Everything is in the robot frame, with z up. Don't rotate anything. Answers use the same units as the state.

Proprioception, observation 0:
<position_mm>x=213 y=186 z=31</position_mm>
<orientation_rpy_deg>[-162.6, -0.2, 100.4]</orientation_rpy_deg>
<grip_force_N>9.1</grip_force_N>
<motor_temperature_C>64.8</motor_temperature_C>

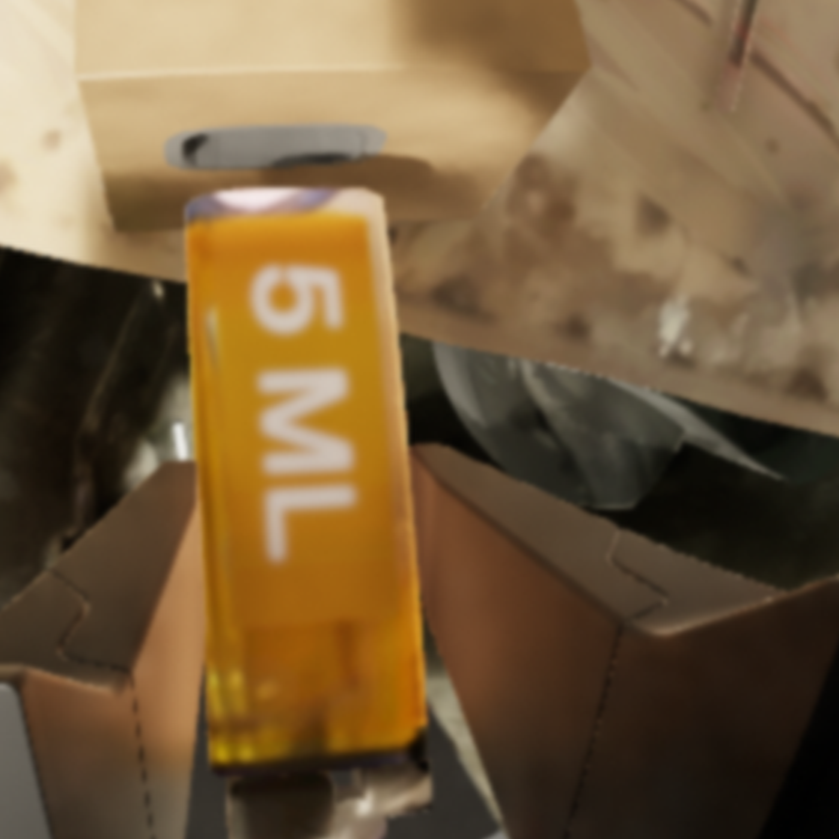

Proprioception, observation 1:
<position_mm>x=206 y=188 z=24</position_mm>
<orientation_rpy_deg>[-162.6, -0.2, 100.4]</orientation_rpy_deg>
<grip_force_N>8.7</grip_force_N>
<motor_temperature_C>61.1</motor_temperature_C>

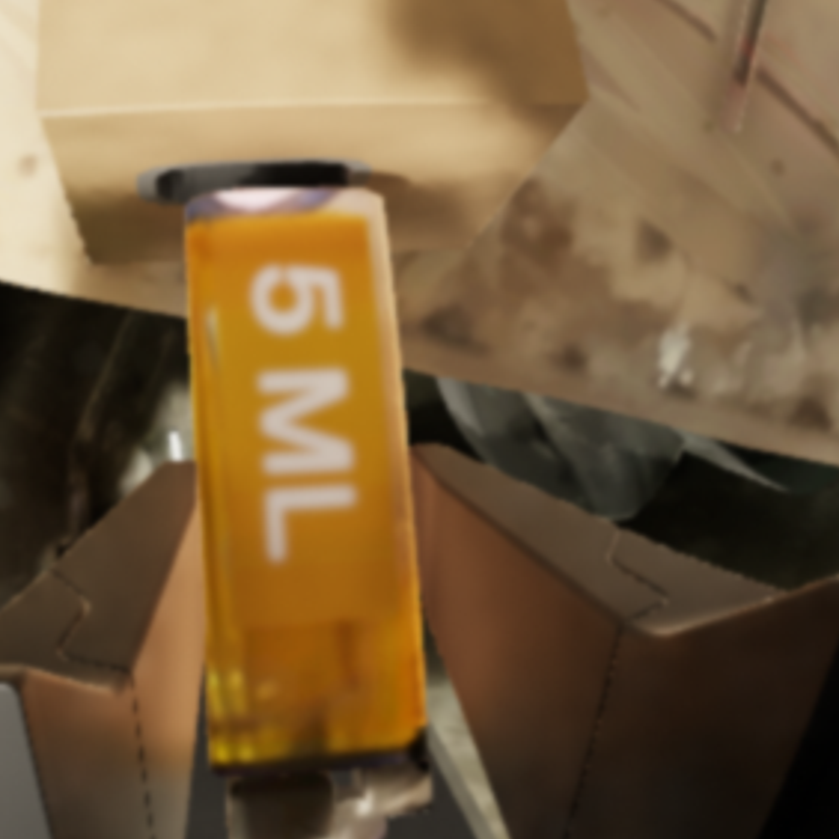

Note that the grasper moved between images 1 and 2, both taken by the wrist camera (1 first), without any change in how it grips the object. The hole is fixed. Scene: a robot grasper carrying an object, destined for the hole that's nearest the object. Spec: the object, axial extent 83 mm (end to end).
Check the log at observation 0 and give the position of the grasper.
x=213 y=186 z=31
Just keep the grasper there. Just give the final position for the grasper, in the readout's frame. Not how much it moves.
x=206 y=188 z=24
